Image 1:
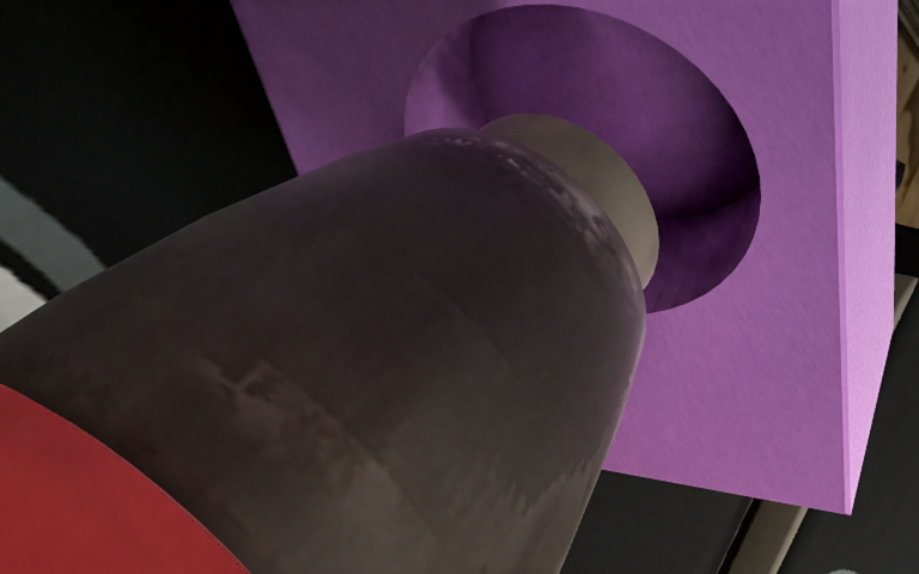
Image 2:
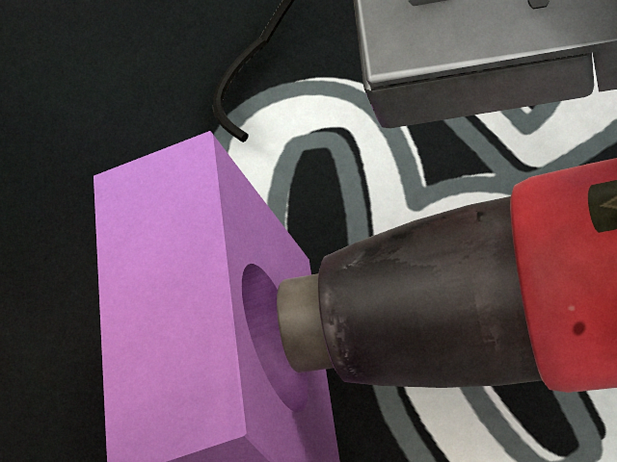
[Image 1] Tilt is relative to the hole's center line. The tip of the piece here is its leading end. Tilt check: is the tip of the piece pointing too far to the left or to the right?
right
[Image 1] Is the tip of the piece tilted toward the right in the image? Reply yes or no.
yes
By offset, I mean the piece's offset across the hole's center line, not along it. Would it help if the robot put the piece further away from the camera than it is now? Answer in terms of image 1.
No
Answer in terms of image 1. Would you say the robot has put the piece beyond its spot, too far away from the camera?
Yes
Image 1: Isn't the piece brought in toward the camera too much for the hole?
No
